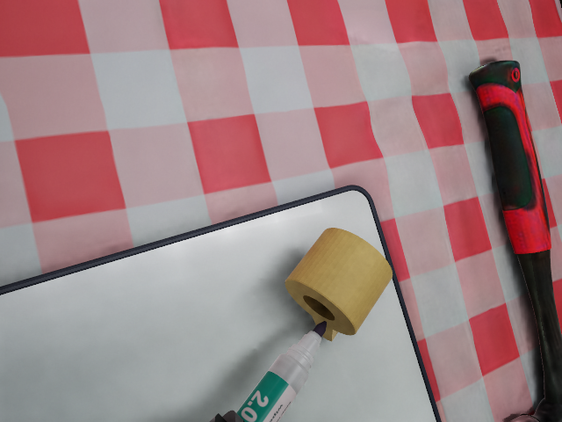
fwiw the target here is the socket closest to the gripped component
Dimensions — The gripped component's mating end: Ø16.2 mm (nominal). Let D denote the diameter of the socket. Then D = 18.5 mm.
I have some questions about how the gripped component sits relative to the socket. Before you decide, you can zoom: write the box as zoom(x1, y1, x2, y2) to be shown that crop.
zoom(200, 252, 370, 422)
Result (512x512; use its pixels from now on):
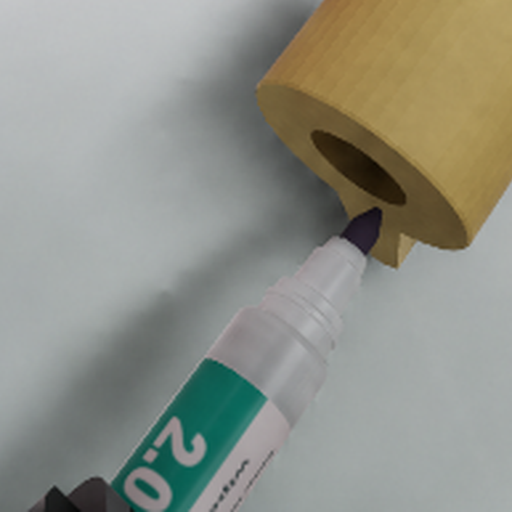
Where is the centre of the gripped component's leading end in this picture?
(379, 209)
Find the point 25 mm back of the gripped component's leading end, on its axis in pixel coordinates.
(289, 335)
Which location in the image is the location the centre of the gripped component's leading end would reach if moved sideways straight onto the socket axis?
(349, 180)
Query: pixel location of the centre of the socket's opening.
(358, 168)
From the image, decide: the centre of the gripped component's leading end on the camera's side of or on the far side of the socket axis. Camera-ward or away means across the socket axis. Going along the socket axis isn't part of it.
far side
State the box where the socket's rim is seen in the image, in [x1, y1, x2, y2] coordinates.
[311, 130, 406, 205]
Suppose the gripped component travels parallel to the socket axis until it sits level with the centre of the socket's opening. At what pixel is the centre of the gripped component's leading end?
(387, 197)
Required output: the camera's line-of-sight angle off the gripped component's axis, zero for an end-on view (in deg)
67
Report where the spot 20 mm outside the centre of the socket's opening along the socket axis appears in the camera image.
(284, 271)
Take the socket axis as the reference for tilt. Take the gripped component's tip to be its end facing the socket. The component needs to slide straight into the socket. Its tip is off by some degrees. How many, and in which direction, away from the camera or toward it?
9 degrees, away from the camera.
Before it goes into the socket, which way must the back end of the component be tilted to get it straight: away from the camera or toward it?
The back end must be tilted 9° away from the camera.
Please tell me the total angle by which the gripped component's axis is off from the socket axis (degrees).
9
